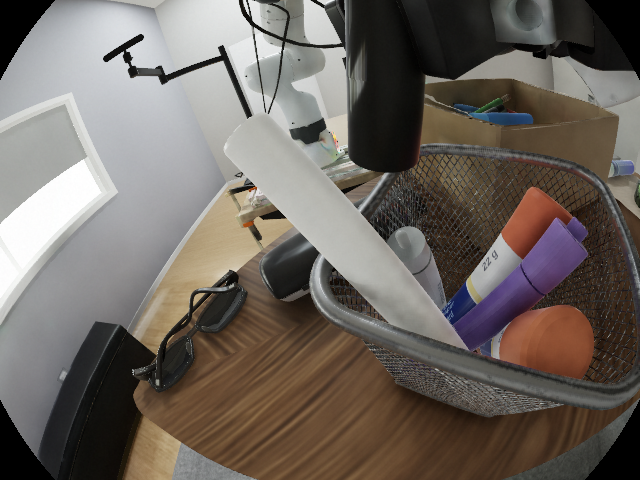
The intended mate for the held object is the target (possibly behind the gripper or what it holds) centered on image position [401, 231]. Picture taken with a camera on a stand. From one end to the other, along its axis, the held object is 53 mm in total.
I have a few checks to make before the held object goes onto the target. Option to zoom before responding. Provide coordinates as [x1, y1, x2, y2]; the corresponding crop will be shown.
[230, 70, 500, 340]
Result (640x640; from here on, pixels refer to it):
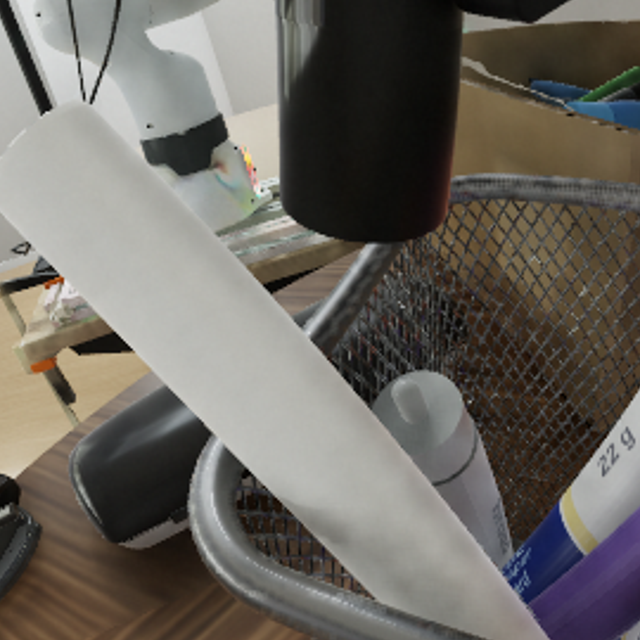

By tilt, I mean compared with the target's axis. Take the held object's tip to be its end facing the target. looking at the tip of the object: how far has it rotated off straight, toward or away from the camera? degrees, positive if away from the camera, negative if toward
+6.1°

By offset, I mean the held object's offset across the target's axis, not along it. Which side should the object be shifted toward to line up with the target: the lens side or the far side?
the far side

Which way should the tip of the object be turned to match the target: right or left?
Right

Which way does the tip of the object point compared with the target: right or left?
Left
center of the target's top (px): (405, 383)
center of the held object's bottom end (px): (363, 199)
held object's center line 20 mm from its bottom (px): (369, 21)
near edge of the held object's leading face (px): (367, 244)
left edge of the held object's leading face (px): (279, 197)
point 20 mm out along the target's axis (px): (389, 255)
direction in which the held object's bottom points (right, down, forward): [0.10, 0.67, 0.74]
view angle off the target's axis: 49.5 degrees
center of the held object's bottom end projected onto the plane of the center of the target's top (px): (392, 391)
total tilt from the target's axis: 13.6 degrees
